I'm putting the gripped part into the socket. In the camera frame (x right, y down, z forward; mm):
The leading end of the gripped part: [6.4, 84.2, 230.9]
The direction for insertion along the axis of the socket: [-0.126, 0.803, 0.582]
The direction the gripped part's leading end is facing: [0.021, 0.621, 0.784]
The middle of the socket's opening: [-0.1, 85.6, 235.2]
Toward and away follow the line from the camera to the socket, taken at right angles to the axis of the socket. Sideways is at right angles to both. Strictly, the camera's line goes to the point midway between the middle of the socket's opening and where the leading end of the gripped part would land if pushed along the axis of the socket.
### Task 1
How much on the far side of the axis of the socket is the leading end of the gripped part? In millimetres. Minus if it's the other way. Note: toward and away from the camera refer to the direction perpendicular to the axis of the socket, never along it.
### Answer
-1.3

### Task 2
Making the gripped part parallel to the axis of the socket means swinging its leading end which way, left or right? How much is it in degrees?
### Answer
left, 5°

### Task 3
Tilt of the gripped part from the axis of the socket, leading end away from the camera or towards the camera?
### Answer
away

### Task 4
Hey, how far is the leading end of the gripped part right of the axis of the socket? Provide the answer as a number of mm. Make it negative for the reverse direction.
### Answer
6.5
